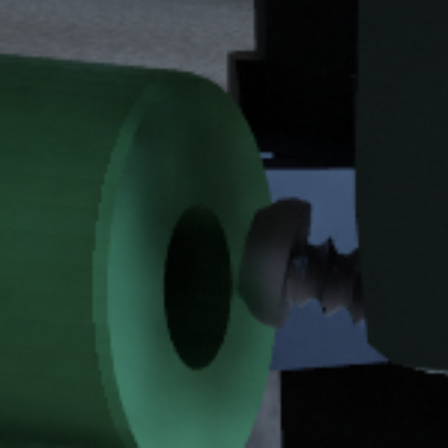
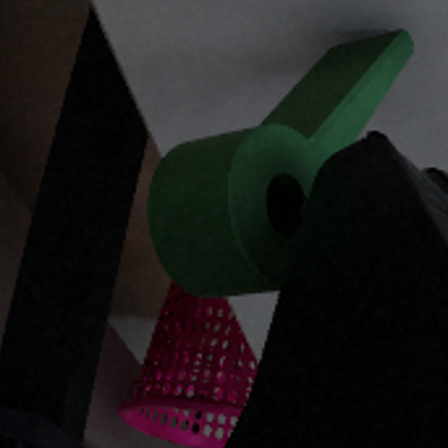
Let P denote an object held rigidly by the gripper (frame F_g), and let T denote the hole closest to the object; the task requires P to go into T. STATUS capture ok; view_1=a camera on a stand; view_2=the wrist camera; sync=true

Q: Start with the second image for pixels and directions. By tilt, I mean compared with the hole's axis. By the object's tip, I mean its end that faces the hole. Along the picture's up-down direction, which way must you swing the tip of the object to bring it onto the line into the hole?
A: Upward
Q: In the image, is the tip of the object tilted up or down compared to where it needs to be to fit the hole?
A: down
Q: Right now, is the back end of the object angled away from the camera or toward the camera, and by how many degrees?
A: Toward the camera, 5 degrees
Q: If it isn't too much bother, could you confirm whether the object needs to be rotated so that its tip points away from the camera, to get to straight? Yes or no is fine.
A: No
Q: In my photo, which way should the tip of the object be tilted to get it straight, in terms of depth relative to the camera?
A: Toward the camera
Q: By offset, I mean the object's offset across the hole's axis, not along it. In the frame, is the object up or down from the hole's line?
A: It's down from the line in the frame.
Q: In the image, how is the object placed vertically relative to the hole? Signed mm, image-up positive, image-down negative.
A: -2.7 mm
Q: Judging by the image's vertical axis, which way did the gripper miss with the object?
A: Down
